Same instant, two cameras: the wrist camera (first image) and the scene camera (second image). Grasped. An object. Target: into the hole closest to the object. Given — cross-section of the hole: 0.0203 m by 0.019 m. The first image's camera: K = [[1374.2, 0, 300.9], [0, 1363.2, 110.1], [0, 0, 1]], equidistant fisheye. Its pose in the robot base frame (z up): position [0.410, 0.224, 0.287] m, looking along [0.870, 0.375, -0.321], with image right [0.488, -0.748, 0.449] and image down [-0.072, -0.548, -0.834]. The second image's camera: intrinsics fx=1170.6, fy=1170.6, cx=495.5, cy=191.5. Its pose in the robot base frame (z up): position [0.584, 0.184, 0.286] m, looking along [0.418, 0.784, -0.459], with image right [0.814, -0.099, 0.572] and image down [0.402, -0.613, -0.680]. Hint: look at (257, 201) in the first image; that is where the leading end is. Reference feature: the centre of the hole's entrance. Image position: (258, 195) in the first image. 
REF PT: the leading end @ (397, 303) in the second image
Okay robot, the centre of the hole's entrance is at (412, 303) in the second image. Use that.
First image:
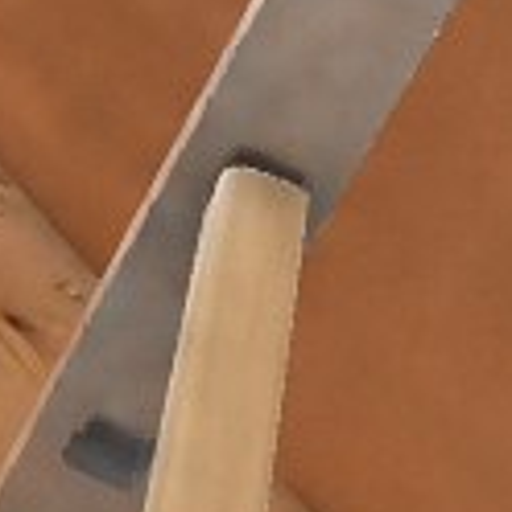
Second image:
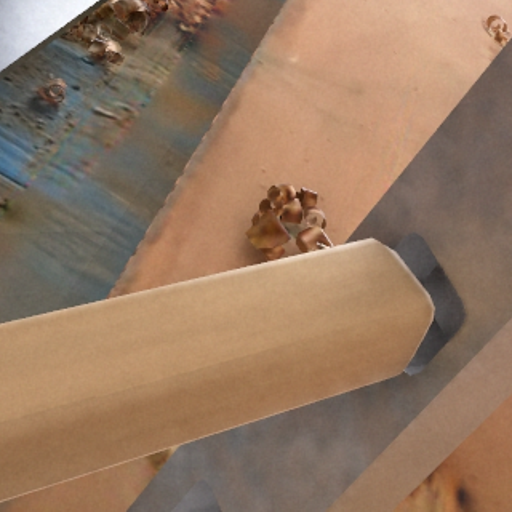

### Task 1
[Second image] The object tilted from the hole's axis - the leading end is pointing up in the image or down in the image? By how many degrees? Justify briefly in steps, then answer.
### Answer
Leading end at (397, 303)
50 mm back along its center line: (127, 377)
If it were straight, that would be at (145, 323)
The difference has a component of 54.0 px down in the image
At about 7.11 px/mm, that's 54.0 / 7.11 = 7.6 mm
Its tail end leans asin(7.6 / 50) = 9° that way, so its leading end points up in the image
Final answer: up, 9°

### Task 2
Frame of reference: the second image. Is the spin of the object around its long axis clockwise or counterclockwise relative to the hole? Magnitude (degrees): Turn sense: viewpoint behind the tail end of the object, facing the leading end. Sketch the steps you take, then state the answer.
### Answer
Across its leading end, its midline runs from (370, 267) to (426, 341)
Matched to the hole, that would run from (372, 263) to (424, 344)
So it's rolled about 6° counterclockwise
Final answer: counterclockwise, 6°

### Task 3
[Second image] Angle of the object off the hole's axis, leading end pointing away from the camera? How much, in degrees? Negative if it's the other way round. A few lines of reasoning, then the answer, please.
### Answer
If it were straight, the object would be seen about 45° from end-on
It's seen about 53° from end-on
Its tail end leans 53 - 45 = 8° farther from the camera, so its leading end points closer to the camera
Final answer: -8

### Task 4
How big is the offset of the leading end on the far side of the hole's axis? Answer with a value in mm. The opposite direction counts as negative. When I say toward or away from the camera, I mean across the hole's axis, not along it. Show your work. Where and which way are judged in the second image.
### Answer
The second image: leading end at (397, 303), hole at (412, 303)
The first image: leading end at (257, 201), hole at (258, 195)
Let g be the gap along the axis, d the offset away from the second image's camera, and s the offset downward in the second image
s ≈ -0.3 mm
In the second image it looks 2.5 mm out along the axis: 0.69 g + 0.72 d = 2.5
In the first image it looks -0.1 mm across the axis (right is positive): -0.83 d + 0.56 s = -0.1
Solving: g = 3.7 mm, d = -0.1 mm
Final answer: -0.1
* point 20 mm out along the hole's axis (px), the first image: (253, 234)
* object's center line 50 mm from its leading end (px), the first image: (231, 354)
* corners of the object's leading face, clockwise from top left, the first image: (231, 158), (309, 186), (281, 242), (205, 215)
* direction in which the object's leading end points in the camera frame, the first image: [0.07, -0.53, 0.85]
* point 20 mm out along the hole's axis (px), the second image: (326, 310)
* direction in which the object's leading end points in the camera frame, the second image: [0.72, -0.15, 0.68]
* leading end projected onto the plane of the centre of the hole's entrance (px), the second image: (412, 302)
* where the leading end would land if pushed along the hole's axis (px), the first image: (257, 194)
